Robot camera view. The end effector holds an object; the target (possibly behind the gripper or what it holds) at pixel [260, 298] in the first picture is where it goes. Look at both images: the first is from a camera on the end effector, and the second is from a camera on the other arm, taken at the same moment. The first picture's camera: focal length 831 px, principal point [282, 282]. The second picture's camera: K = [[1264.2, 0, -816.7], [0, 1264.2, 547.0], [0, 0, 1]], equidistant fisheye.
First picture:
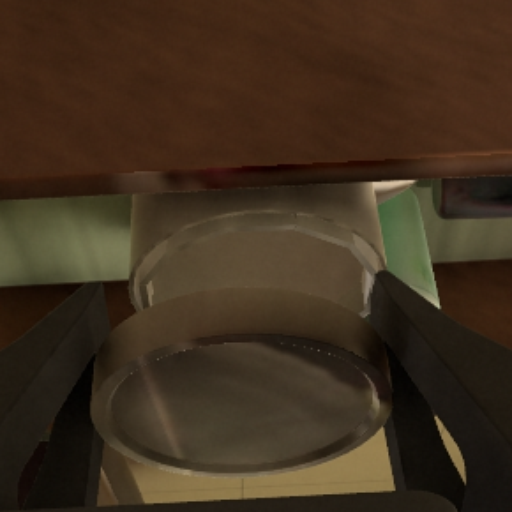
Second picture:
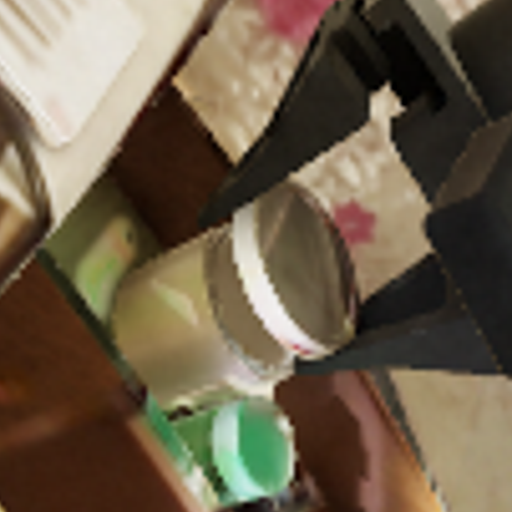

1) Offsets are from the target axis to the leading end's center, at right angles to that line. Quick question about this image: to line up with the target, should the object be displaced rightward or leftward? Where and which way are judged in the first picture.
It should be displaced rightward.
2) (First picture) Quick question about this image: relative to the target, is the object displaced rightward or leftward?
It's displaced leftward.
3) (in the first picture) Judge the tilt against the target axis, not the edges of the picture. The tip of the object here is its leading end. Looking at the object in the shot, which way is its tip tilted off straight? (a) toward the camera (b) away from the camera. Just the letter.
b
